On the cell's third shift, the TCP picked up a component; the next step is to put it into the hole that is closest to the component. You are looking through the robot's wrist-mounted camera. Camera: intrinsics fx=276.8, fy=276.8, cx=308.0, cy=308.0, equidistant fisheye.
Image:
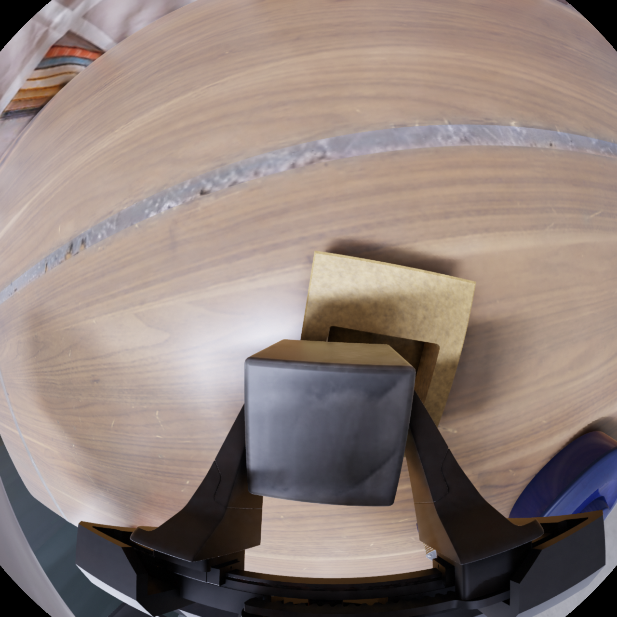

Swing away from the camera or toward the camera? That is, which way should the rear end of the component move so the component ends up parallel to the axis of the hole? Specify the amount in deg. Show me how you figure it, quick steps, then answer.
Leading end at (332, 394)
50 mm back along its center line: (324, 439)
If it were straight, that would be at (324, 452)
The difference has a component of 12.6 px toward the camera
At about 2.37 px/mm, that's 12.6 / 2.37 = 5.3 mm
Its rear end leans asin(5.3 / 50) = 6° that way, so its leading end points away from the camera
Answer: away, 6°
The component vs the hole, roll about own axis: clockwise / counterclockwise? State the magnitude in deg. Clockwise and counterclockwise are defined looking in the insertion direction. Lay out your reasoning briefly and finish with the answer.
Across its leading end, its midline runs from (280, 390) to (385, 396)
Matched to the hole, that would run from (280, 383) to (384, 403)
So it's rolled about 8° counterclockwise
Answer: counterclockwise, 8°
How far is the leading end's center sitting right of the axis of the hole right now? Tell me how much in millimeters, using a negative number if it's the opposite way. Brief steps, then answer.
Leading end at (332, 394), hole at (374, 389)
Gap along the axis ≈ 3.7 mm
Pushed straight in, it lands at (332, 391)
Its miss has a component of 41.8 px left
Scale that way ≈ 1.95 px/mm
Offset = 41.8 / 1.95 = 21.4 mm
Answer: -21.4
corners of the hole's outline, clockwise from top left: (329, 325), (440, 344), (411, 441), (310, 426)
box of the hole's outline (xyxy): [310, 325, 440, 441]
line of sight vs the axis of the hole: 24°
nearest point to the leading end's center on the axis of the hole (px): (375, 392)
